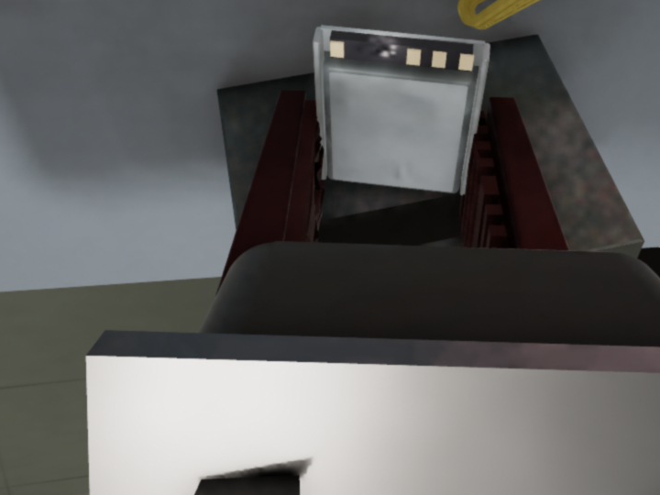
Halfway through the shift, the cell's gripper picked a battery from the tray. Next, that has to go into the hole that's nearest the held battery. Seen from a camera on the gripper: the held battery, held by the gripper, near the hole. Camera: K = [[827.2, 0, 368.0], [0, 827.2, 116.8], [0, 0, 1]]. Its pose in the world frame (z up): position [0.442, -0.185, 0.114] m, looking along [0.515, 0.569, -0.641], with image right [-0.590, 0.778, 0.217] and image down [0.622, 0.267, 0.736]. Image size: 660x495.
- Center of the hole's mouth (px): (392, 227)
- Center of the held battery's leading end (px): (393, 182)
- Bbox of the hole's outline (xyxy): [306, 192, 480, 265]
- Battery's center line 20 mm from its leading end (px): (398, 98)
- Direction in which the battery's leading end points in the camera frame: [-0.01, 0.65, 0.76]
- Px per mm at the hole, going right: 6.1
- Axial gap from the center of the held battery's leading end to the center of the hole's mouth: 7.5 mm
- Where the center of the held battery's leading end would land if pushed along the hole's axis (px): (393, 208)
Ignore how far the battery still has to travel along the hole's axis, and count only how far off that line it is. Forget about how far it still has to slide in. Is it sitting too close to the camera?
No
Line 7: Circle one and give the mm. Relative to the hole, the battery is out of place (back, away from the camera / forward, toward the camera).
Back, away from the camera, 3.8 mm
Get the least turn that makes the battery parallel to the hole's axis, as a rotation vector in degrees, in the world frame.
[0, 0, 2]
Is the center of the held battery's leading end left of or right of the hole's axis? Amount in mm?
0.0 mm
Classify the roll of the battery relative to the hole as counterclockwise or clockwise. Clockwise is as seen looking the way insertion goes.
Clockwise
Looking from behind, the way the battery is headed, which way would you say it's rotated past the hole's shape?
Clockwise.
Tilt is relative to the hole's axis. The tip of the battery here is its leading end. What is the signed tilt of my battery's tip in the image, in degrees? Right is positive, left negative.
-2°
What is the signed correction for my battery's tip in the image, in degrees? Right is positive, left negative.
2°
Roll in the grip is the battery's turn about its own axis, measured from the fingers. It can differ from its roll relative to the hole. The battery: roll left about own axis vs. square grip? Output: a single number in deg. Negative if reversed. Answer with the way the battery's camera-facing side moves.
6
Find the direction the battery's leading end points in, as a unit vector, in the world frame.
[0.80, 0.60, -0.01]
